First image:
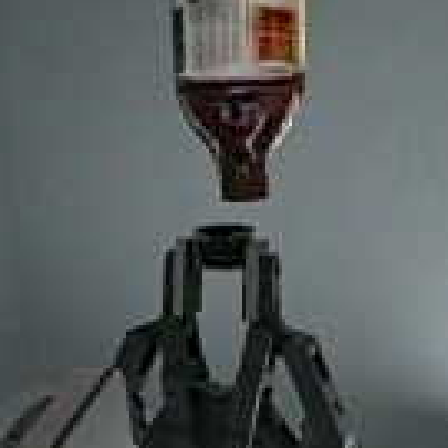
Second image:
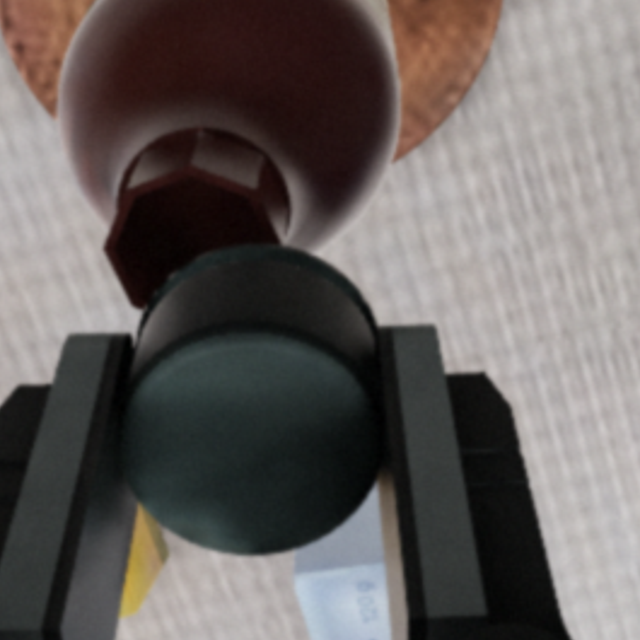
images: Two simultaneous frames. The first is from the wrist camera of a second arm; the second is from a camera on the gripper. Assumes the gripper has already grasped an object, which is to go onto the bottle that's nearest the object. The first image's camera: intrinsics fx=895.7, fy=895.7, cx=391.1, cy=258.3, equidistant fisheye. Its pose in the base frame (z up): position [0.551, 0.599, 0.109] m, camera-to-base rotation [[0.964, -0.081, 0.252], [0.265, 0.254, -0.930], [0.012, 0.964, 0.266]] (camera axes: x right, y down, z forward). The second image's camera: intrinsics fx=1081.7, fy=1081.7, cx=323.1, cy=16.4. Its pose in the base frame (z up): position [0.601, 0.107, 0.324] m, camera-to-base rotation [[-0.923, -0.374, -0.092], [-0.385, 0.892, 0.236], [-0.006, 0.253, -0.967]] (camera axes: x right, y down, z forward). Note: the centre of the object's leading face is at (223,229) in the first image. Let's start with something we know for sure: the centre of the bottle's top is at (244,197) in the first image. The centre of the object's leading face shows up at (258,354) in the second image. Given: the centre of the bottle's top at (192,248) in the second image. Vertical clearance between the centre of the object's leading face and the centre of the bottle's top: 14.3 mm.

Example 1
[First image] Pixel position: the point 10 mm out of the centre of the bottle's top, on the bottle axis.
(245,218)
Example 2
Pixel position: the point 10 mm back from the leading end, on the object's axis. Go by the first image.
(224,249)
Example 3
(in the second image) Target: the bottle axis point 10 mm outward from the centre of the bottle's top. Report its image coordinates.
(182,286)
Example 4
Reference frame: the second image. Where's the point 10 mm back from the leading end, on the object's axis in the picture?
(254,404)
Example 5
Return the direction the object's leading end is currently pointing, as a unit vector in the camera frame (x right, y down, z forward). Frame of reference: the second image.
[-0.01, -0.27, 0.96]
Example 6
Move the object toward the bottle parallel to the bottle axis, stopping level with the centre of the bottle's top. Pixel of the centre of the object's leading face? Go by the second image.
(265,295)
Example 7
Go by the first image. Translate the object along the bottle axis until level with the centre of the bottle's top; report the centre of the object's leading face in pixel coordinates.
(221,200)
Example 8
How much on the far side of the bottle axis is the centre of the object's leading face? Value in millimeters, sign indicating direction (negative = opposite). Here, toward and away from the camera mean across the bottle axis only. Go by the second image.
+4.8
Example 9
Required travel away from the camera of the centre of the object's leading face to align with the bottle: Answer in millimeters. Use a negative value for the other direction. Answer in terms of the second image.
-4.8
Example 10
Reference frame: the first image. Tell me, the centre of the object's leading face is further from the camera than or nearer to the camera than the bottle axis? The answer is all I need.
nearer
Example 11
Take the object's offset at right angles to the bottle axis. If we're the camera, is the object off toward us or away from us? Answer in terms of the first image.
toward us
